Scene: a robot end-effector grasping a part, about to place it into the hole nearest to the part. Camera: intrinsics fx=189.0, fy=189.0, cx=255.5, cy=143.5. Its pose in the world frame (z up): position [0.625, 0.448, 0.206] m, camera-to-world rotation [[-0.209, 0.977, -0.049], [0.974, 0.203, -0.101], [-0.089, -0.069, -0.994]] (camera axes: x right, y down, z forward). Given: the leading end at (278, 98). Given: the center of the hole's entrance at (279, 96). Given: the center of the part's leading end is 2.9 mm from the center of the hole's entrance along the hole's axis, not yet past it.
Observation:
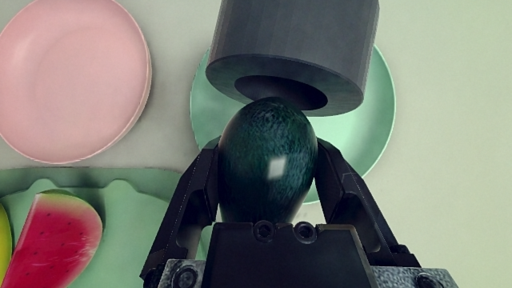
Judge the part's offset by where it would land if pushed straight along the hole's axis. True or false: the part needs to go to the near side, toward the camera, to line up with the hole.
False

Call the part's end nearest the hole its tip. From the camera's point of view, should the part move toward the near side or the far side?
Toward the far side.

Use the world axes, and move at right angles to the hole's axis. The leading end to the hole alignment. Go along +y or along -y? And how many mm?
+y, 0.2 mm

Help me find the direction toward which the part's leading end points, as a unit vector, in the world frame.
[-1.00, 0.00, 0.00]

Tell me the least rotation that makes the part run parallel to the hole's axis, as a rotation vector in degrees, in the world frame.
[0, 0, 0]
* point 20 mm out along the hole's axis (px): (273, 127)
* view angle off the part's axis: 73°
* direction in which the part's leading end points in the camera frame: [0.21, -0.98, 0.05]
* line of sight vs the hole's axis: 72°
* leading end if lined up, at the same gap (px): (278, 100)
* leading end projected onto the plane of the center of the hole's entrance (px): (279, 93)
